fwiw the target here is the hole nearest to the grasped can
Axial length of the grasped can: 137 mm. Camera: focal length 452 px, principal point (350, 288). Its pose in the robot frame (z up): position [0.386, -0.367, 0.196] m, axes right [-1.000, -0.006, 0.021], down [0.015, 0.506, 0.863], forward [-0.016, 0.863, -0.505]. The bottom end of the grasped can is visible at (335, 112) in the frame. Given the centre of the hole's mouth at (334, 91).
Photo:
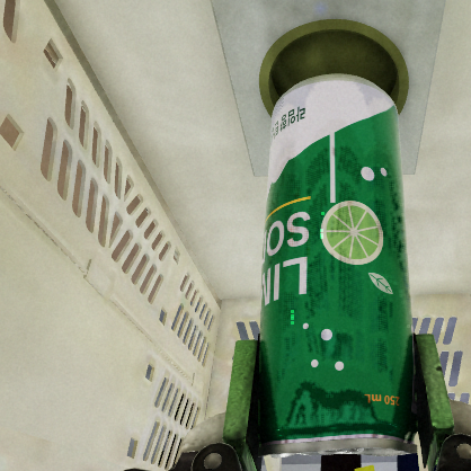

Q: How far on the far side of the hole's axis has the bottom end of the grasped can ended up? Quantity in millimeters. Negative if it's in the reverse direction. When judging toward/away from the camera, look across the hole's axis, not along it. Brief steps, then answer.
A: Leading end at (335, 112), hole at (334, 91)
Gap along the axis ≈ 6.6 mm
Pushed straight in, it lands at (335, 102)
Its miss has a component of 10.8 px further from the camera
Scale that way ≈ 2.05 px/mm
Offset = 10.8 / 2.05 = 5.3 mm
So: +5.3
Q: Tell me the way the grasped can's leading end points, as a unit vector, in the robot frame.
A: [0.00, -0.18, -0.98]
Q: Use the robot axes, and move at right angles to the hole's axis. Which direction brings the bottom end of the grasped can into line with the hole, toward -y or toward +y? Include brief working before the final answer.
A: Move to the right ≈ -0.4 mm, along [-1.00, 0.02, 0.00]
Move further from the camera ≈ -5.3 mm, along [0.02, 1.00, 0.00]
y: -0.4 × 0.02 + -5.3 × 1.0 = -5.3 mm
So: -y
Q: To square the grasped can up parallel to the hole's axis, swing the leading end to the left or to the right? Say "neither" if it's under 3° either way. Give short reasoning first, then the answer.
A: Leading end at (335, 112)
50 mm back along its center line: (336, 217)
If it were straight, that would be at (336, 203)
The difference has a component of 0.3 px to the right
At about 2.66 px/mm, that's 0.3 / 2.66 = 0.1 mm
Its tail end leans asin(0.1 / 50) = 0° that way
So: neither
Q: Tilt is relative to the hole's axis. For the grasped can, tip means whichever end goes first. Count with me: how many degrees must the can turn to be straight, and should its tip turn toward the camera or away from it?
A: 10 degrees, away from the camera.
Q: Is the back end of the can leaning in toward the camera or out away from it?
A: away
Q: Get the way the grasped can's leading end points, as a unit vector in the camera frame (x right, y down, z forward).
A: [-0.02, -0.94, 0.34]
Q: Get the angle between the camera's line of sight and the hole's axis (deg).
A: 36°
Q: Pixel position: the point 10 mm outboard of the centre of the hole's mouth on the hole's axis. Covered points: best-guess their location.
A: (334, 107)
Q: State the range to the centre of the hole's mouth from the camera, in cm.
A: 20.7 cm
